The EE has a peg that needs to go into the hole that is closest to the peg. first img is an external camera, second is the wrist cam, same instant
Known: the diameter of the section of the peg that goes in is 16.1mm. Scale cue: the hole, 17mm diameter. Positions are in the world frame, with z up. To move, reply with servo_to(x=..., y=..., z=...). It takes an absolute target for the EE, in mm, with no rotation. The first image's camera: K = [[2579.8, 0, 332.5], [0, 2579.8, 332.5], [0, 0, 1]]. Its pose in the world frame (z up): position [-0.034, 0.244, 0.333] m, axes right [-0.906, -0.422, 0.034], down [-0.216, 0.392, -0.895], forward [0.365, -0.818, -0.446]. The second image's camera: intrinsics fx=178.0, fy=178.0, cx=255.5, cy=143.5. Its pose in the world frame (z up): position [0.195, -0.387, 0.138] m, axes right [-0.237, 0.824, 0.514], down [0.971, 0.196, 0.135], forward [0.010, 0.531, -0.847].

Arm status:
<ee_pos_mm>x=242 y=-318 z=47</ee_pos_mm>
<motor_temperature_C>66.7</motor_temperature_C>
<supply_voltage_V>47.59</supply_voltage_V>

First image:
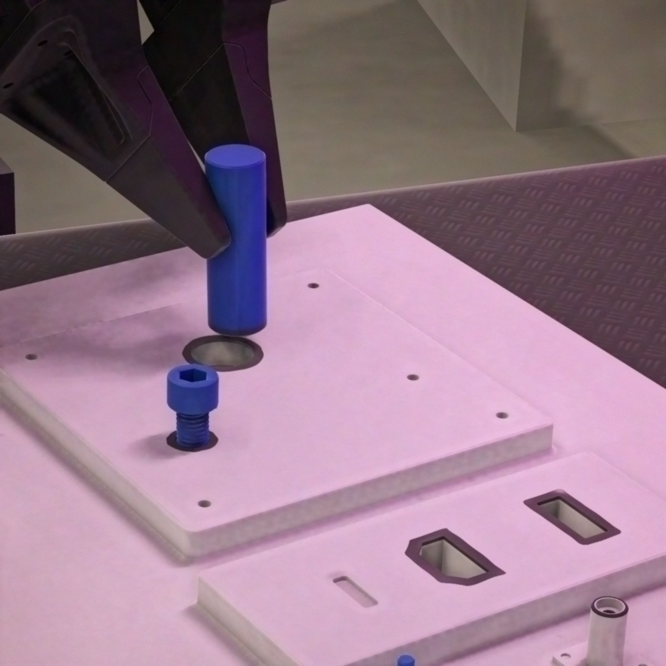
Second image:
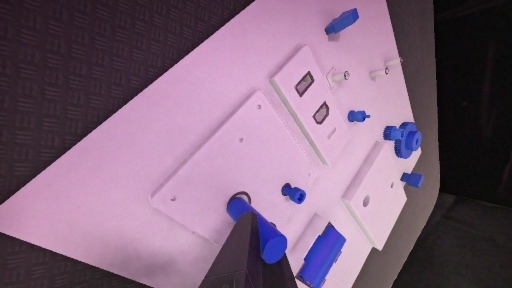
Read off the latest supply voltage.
47.59 V
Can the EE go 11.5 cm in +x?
servo_to(x=357, y=-318, z=47)
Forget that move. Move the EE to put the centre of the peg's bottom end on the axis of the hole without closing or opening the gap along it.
servo_to(x=243, y=-312, z=47)
